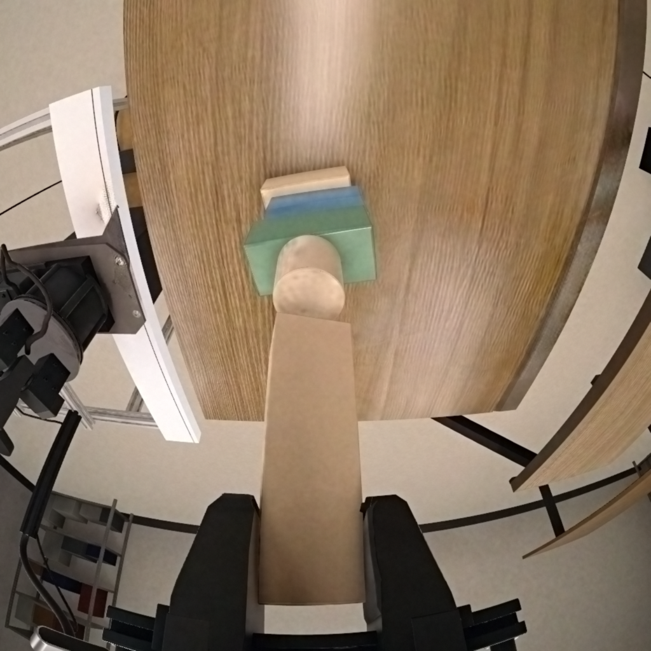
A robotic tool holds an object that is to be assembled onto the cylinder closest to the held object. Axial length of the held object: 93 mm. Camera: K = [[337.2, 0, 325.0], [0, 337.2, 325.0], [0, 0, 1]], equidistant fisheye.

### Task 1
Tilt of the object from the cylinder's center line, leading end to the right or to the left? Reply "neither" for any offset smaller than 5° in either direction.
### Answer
neither
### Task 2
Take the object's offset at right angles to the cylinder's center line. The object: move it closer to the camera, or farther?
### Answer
Closer
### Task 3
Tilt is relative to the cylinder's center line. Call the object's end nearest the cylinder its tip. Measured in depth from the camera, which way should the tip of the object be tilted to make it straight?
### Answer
Away from the camera
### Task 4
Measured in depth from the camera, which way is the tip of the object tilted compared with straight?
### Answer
Toward the camera
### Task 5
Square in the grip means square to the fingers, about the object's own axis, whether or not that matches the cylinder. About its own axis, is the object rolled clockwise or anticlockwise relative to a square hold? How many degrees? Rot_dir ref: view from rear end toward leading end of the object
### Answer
clockwise, 13°
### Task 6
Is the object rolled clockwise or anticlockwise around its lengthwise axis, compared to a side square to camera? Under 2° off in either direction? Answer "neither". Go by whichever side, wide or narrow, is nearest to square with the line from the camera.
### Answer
clockwise
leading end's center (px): (309, 334)
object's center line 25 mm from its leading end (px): (309, 389)
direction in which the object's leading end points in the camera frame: [-0.04, -0.71, 0.70]
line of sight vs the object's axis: 47°
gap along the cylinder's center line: 13 mm
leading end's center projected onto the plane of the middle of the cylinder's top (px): (309, 313)
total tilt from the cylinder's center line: 6°
